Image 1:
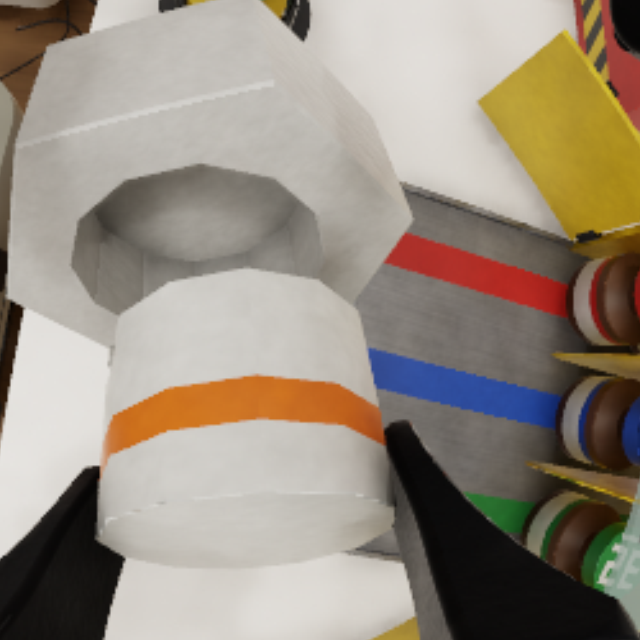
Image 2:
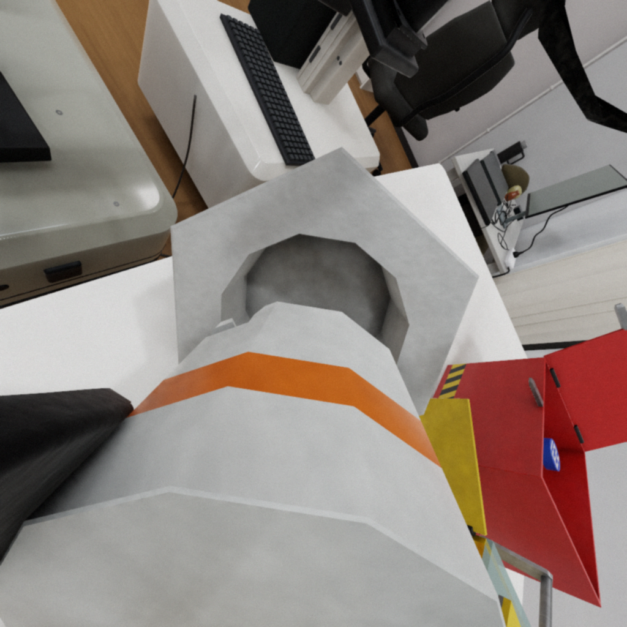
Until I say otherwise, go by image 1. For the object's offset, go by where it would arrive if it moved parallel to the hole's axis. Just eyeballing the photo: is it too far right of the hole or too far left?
It's too far right.

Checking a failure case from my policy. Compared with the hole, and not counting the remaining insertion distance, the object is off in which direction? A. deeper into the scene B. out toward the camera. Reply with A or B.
A

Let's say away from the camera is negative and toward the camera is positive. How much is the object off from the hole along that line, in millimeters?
-12.1 mm
